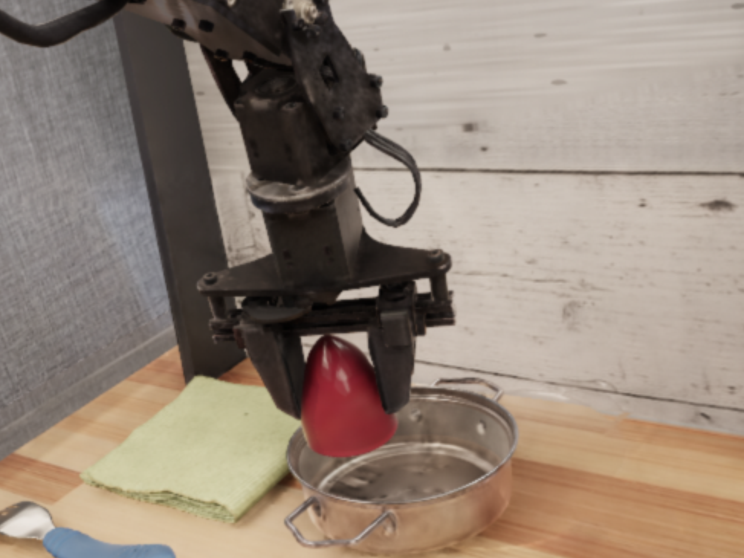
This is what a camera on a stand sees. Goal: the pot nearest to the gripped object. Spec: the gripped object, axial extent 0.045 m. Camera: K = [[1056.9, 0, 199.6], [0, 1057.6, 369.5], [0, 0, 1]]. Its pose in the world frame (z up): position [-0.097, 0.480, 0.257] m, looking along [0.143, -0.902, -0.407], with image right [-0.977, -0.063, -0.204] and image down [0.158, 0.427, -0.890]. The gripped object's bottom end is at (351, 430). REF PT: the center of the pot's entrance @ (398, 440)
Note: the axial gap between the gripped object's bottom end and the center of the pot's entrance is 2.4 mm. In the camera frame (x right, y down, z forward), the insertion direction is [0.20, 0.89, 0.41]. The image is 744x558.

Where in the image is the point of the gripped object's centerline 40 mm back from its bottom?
(335, 351)
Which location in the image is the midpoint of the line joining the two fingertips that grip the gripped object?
(345, 400)
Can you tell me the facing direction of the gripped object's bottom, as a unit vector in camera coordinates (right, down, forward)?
[0.23, 0.85, 0.47]
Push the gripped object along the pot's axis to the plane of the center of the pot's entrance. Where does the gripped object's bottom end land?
(352, 435)
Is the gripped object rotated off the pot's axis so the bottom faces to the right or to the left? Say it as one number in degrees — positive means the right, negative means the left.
+1
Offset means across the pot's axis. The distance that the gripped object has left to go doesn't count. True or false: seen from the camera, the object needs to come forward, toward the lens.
True
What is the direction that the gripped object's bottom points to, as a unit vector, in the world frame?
[-0.02, -0.08, -1.00]
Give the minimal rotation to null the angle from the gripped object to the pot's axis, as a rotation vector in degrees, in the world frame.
[5, -1, 0]
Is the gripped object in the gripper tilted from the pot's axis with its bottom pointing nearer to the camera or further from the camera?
further
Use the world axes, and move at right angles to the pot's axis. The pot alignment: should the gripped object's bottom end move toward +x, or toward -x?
-x
